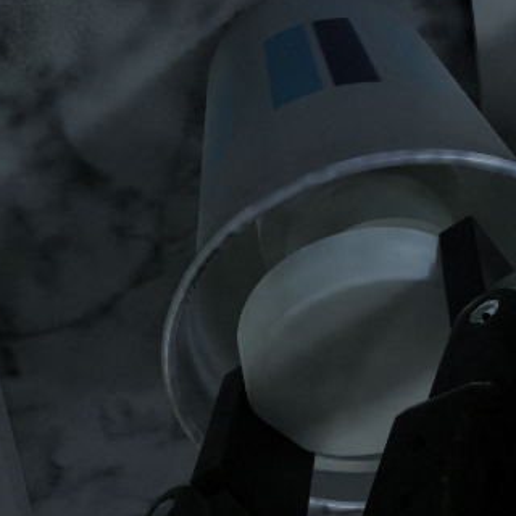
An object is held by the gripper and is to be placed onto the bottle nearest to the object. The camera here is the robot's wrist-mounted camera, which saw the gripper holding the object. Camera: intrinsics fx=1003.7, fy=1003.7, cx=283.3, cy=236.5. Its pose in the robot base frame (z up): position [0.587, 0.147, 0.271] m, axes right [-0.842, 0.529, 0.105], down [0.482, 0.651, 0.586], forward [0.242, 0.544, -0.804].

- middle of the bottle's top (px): (383, 292)
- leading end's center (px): (361, 323)
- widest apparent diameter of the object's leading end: 251 px
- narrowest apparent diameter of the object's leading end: 175 px
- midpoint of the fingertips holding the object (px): (373, 331)
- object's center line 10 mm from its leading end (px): (373, 362)
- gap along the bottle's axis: 32.2 mm
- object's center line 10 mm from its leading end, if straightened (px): (371, 359)
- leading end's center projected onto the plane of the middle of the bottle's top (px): (336, 224)
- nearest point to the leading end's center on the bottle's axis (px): (413, 394)
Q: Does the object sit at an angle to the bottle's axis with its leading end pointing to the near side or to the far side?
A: near side
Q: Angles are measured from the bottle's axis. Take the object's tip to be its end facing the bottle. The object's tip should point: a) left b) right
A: b
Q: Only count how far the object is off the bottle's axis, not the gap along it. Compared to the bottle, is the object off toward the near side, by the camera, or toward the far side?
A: Toward the near side, 21.9 mm.
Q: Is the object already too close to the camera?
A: Yes
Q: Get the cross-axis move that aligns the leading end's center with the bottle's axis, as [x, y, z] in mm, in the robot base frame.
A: [0.9, 22.7, 0.0]
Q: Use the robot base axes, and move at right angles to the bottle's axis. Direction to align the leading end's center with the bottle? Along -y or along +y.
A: +y
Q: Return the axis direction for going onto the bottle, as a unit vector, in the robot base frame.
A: [0.00, 0.00, -1.00]
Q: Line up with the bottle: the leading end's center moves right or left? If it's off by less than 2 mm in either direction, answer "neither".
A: right
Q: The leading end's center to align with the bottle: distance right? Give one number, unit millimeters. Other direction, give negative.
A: 5.9
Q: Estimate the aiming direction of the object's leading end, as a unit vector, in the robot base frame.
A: [0.01, -0.08, -1.00]
